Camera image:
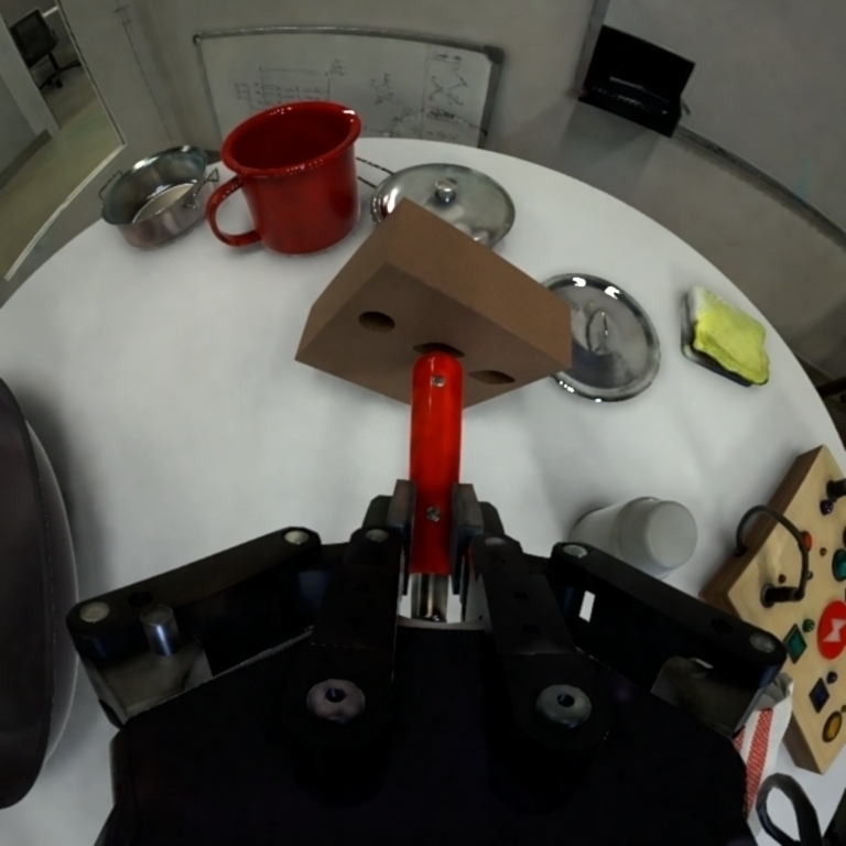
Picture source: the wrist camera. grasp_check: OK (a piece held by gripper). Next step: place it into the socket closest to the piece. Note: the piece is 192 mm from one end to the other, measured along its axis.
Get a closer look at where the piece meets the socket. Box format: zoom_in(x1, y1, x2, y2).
zoom_in(360, 300, 590, 530)
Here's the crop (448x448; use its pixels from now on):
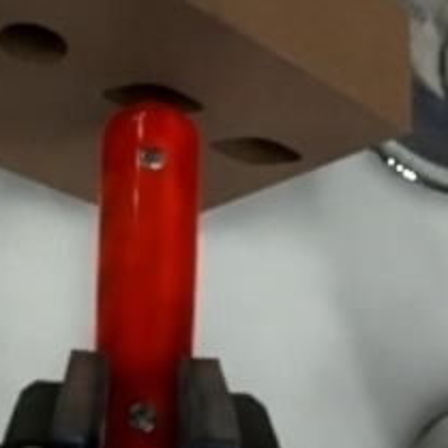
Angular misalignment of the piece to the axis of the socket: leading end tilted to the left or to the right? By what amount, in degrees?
5° left
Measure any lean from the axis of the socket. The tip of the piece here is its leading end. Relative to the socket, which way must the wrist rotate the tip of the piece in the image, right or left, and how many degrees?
Right, 5 degrees
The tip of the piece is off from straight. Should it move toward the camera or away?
toward
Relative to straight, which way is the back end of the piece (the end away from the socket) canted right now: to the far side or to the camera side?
Camera side
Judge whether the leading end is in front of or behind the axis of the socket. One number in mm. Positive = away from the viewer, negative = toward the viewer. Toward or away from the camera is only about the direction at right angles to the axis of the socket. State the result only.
-0.3
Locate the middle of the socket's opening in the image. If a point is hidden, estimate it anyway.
(152, 100)
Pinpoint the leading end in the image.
(152, 106)
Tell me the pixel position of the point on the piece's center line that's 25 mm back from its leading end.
(149, 211)
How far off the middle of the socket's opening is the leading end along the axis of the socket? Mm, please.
1.4 mm
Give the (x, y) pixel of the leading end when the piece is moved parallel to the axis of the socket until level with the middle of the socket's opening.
(153, 100)
